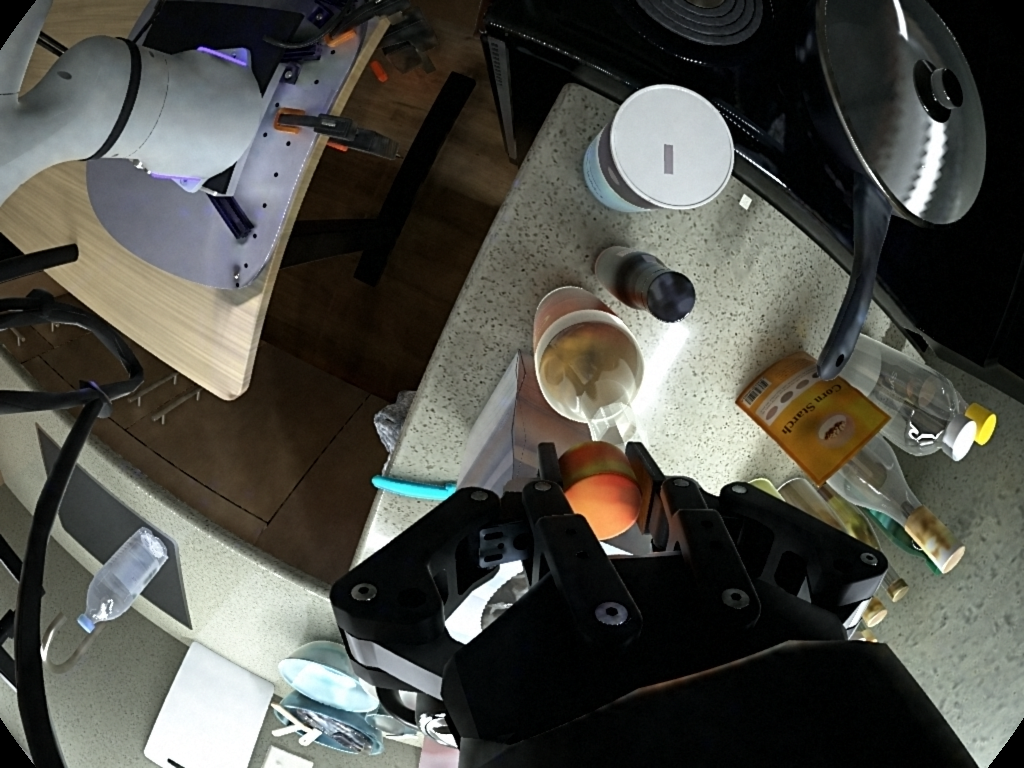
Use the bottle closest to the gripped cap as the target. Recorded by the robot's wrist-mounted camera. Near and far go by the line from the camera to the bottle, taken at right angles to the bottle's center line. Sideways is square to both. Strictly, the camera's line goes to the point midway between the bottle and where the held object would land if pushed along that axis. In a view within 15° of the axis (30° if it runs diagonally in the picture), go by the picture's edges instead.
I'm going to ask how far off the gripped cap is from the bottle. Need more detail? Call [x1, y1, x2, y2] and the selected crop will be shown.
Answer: [480, 330, 710, 560]
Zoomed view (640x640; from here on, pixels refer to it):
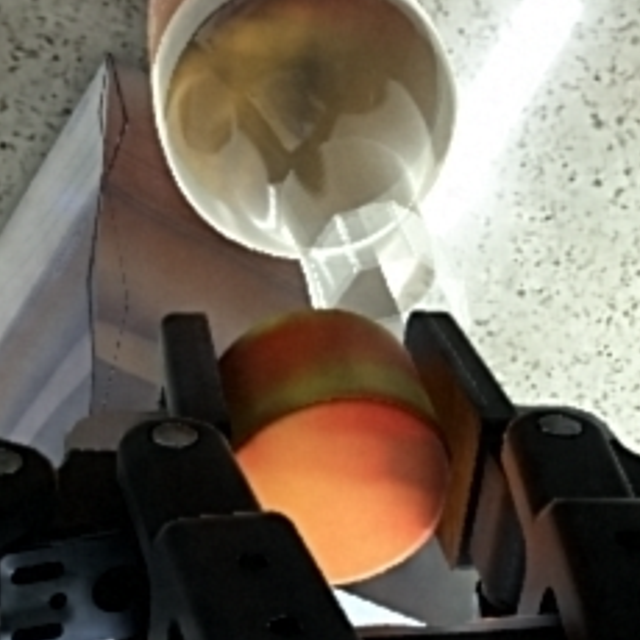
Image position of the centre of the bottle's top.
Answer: [396, 320]
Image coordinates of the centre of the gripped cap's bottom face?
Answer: [309, 398]
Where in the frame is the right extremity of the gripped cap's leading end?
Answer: [413, 363]
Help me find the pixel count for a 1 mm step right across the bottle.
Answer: 6.2
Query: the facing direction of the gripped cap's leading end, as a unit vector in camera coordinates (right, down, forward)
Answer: [0.02, -0.38, 0.92]
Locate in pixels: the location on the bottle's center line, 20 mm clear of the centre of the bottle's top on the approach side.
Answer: [423, 388]
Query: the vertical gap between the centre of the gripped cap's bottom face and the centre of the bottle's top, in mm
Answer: 23.0 mm
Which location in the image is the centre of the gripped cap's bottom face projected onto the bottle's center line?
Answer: [427, 400]
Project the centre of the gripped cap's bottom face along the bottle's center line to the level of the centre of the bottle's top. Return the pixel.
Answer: [290, 317]
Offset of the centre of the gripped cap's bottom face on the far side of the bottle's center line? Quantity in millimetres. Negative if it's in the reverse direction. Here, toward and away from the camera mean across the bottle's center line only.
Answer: -6.9
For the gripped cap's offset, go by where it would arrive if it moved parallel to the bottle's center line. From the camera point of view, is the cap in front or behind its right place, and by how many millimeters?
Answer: In front, 6.9 mm
